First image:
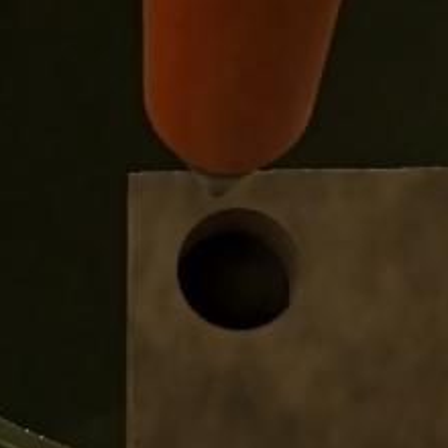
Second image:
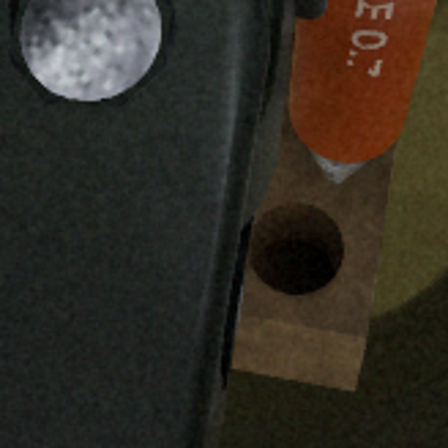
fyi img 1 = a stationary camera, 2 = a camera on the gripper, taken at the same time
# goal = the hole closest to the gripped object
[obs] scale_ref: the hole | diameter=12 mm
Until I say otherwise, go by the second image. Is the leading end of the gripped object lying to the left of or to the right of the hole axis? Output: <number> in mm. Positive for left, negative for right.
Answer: -3.4

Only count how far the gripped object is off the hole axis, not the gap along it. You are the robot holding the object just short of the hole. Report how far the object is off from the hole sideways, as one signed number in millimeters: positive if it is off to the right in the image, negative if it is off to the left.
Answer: +3.4 mm

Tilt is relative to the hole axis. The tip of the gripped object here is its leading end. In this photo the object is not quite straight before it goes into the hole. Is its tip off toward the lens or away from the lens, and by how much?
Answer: Away from the lens, 5°

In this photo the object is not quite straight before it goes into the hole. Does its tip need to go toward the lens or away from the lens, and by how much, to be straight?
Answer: Toward the lens, 5°

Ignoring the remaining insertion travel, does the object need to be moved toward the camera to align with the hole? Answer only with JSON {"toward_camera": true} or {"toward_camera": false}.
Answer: {"toward_camera": false}

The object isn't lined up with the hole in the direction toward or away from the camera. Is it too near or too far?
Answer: Too near
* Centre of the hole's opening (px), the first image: (239,268)
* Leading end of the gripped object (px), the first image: (216,188)
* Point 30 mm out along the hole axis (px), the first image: (261,204)
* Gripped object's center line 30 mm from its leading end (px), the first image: (234,53)
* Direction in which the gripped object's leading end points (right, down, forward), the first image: [-0.07, 0.23, 0.97]
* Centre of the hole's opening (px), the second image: (295,247)
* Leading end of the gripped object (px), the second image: (334,179)
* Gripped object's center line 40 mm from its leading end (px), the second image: (359,39)
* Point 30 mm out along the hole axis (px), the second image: (308,146)
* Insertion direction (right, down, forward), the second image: [-0.05, 0.58, 0.81]
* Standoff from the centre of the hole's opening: 27.1 mm
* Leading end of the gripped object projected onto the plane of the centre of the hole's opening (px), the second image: (320,268)
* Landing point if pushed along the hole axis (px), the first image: (202,249)

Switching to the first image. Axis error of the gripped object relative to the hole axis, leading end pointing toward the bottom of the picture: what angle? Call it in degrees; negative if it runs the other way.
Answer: 5

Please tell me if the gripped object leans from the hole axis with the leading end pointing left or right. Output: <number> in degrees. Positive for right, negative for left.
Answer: 1
